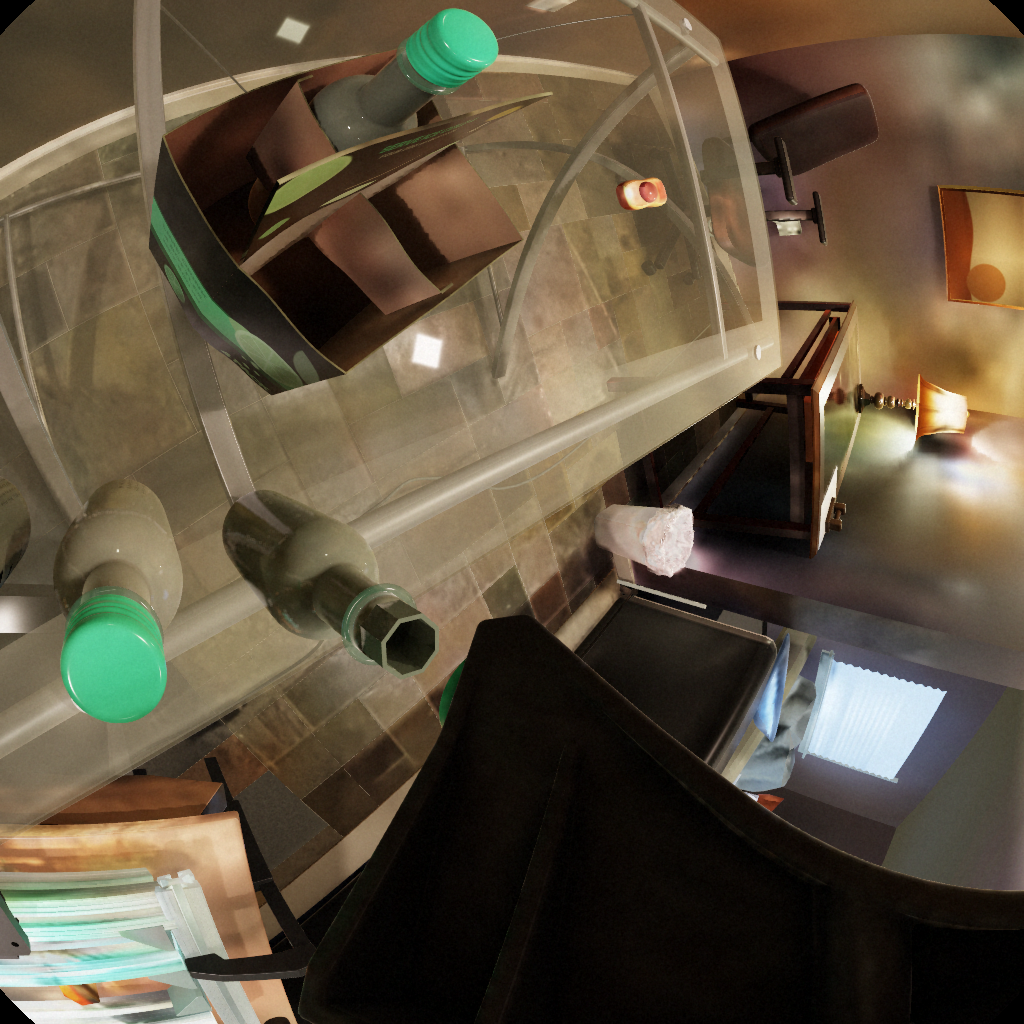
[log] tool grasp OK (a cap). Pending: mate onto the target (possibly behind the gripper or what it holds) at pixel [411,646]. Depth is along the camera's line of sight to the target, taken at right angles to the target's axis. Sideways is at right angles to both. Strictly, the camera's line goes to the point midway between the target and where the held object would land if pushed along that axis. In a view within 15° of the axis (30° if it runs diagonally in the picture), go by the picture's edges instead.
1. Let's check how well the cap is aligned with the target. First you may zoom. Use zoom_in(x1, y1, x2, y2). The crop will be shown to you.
zoom_in(330, 560, 570, 800)
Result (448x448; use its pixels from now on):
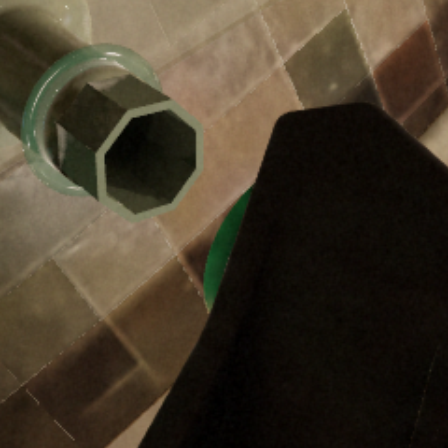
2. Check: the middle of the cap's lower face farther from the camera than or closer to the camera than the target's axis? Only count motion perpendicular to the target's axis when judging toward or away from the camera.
Closer
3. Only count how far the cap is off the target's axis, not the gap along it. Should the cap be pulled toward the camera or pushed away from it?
pushed
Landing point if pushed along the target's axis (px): (140, 150)
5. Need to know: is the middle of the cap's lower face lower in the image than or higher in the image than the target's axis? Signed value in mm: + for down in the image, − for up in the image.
-0.4
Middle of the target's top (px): (152, 162)
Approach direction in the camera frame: [-0.69, -0.16, 0.71]
